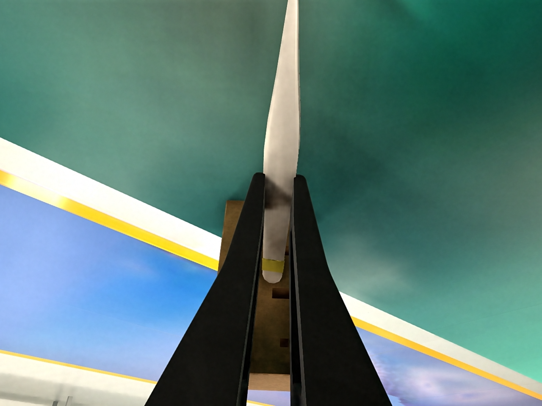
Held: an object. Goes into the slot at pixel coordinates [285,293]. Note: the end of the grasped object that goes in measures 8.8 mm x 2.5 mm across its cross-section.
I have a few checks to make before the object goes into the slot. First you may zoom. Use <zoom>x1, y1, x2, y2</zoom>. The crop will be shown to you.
<zoom>220, 220, 320, 320</zoom>
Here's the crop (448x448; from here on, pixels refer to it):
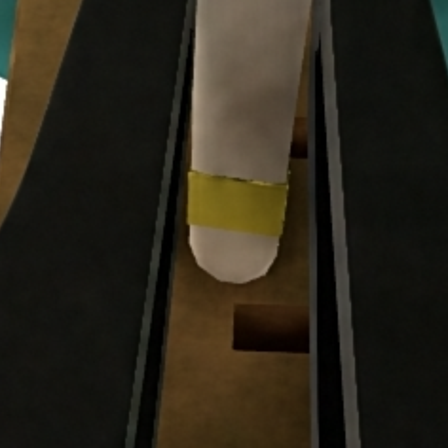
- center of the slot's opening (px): [291, 328]
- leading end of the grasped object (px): [232, 272]
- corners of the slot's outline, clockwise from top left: [233, 303], [349, 307], [349, 355], [232, 350]
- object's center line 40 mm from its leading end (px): [245, 27]
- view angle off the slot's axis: 23°
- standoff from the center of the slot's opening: 2 mm
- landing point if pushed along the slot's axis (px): [232, 280]
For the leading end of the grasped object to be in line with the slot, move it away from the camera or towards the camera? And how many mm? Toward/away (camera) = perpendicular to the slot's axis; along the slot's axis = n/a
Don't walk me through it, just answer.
towards, 5 mm
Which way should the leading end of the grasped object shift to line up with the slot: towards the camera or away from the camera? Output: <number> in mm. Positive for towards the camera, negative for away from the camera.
5
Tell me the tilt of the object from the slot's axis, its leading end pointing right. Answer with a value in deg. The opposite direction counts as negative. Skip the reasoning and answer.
-1
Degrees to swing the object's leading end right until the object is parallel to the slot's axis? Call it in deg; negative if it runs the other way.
1
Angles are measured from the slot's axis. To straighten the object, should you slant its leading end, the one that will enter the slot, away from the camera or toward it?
away
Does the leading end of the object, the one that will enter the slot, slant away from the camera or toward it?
toward
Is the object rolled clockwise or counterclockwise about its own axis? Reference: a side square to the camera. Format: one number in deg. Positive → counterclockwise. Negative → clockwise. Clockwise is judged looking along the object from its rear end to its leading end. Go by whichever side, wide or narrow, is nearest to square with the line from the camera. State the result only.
-5
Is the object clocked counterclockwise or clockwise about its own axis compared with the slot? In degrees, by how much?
clockwise, 6°
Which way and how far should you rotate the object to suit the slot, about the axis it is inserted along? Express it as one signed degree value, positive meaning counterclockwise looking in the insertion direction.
+6°
